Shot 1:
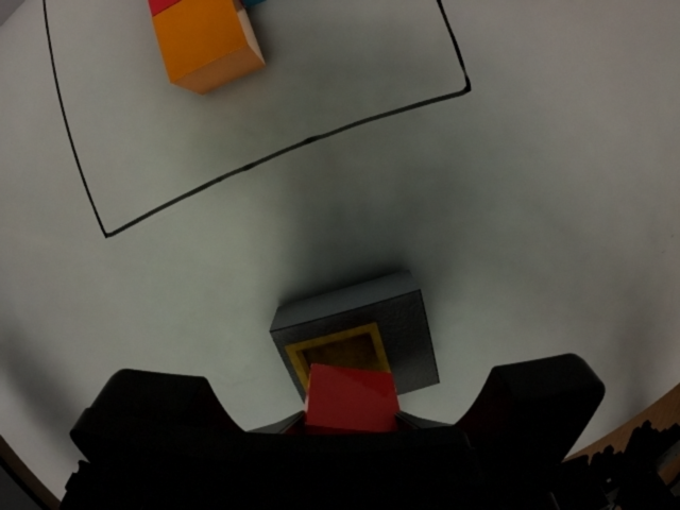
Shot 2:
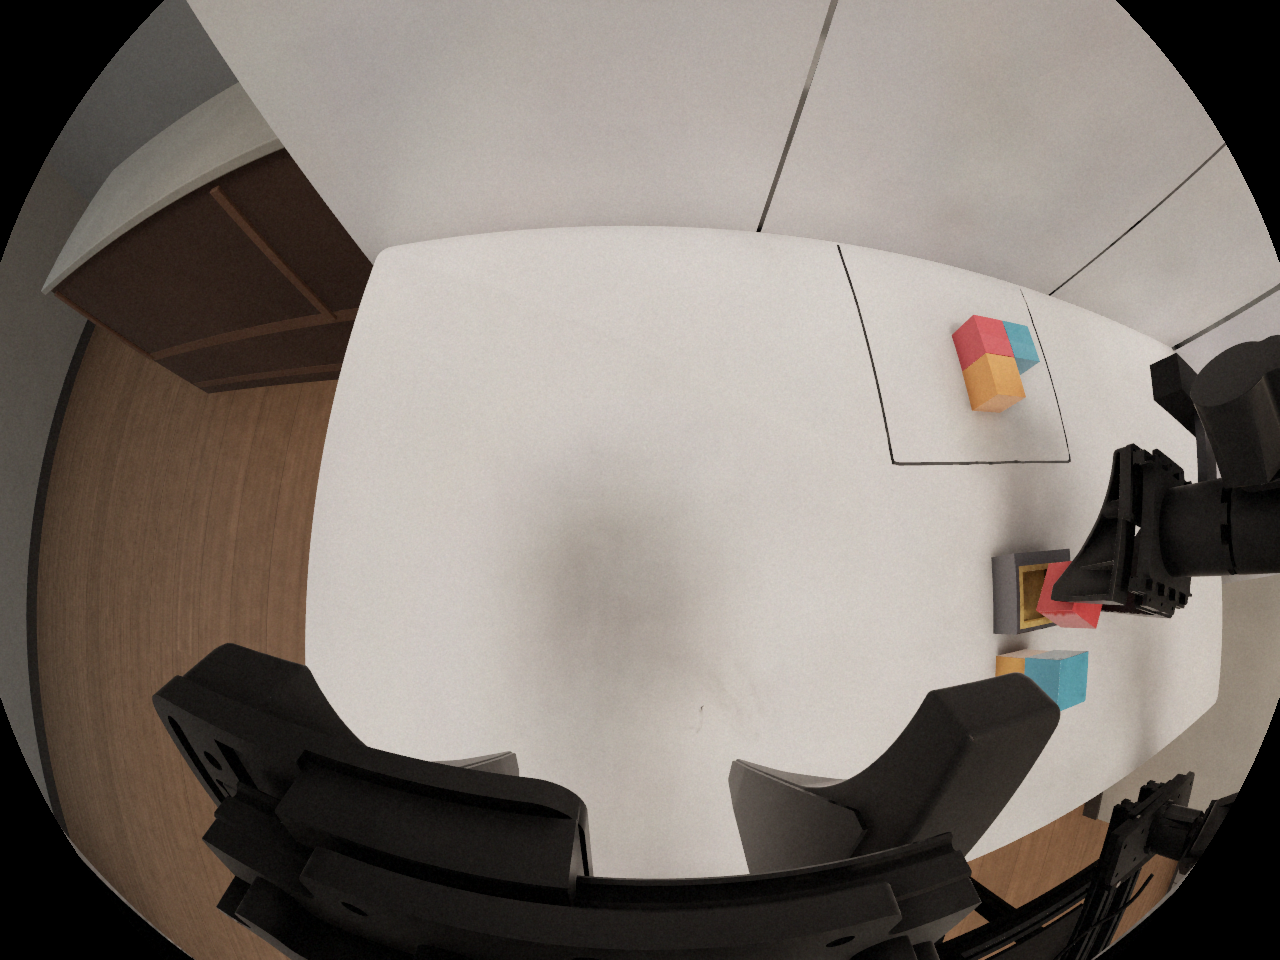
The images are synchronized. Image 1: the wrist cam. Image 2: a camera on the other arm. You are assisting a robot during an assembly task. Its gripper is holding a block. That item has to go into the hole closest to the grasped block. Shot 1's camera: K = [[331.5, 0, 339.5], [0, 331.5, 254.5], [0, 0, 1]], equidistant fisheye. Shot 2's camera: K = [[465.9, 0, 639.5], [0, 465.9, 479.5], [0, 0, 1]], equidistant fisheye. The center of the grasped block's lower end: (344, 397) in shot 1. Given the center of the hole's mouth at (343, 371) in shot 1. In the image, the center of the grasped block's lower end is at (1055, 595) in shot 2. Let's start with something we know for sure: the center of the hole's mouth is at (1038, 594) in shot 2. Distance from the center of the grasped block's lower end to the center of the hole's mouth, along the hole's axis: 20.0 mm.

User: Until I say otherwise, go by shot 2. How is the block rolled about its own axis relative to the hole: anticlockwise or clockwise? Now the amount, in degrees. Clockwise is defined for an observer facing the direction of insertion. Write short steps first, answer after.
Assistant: Across its leading end, its midline runs from (1048, 619) to (1061, 573)
Matched to the hole, that would run from (1055, 620) to (1054, 571)
So it's rolled about 27° clockwise
Answer: 27 degrees clockwise
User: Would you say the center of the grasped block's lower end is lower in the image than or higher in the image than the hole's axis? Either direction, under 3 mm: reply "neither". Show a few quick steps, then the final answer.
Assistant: Leading end at (1055, 595), hole at (1038, 594)
Gap along the axis ≈ 20.0 mm
Pushed straight in, it lands at (1038, 597)
Its miss has a component of 2.3 px toward the bottom of the picture
Scale that way ≈ 1.2 px/mm
Offset = 2.3 / 1.2 = 1.9 mm
Answer: neither
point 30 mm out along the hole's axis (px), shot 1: (344, 407)
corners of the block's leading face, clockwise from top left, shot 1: (311, 362), (391, 372), (373, 424), (302, 417)
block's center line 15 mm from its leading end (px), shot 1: (345, 417)
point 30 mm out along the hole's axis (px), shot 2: (1064, 592)
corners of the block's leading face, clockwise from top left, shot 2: (1048, 563), (1073, 582), (1060, 627), (1035, 610)
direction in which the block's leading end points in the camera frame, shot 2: [0.00, 0.21, 0.98]
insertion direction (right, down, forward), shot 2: [0.00, 0.24, 0.97]
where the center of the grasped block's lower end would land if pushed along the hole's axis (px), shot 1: (344, 374)
